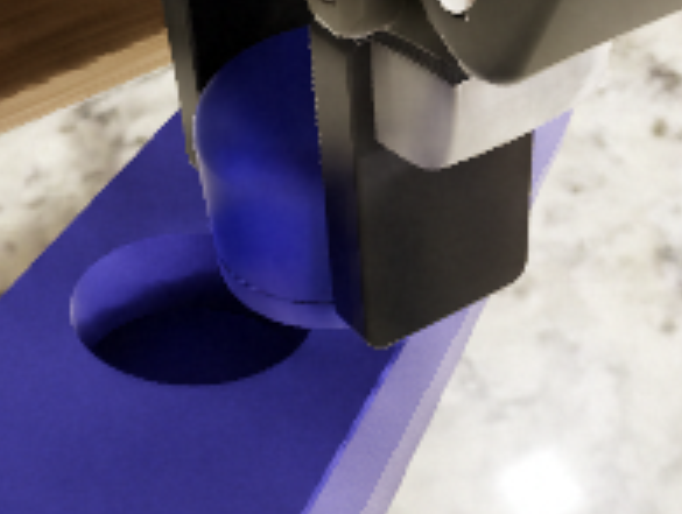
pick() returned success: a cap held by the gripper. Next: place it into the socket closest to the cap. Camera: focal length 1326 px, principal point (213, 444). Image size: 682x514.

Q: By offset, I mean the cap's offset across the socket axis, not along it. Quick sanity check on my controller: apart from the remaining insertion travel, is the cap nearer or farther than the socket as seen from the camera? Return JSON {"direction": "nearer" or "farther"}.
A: {"direction": "nearer"}
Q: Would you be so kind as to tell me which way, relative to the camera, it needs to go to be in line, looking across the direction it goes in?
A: Away from the camera
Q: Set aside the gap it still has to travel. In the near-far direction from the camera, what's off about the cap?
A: It's too near the camera.
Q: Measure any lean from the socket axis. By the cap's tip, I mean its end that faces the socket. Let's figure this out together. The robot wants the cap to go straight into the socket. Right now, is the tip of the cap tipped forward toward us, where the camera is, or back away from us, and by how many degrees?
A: Back away from us, 5 degrees.
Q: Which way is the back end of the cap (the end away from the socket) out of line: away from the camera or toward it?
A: Toward it
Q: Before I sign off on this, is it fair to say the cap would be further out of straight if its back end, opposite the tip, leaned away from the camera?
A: No
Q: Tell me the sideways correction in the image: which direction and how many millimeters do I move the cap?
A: Left, 18.5 mm
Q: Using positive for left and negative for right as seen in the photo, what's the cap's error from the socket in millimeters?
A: -18.5 mm
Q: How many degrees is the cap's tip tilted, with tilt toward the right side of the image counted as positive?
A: 10°
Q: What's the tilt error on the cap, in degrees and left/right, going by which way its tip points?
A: 10° right
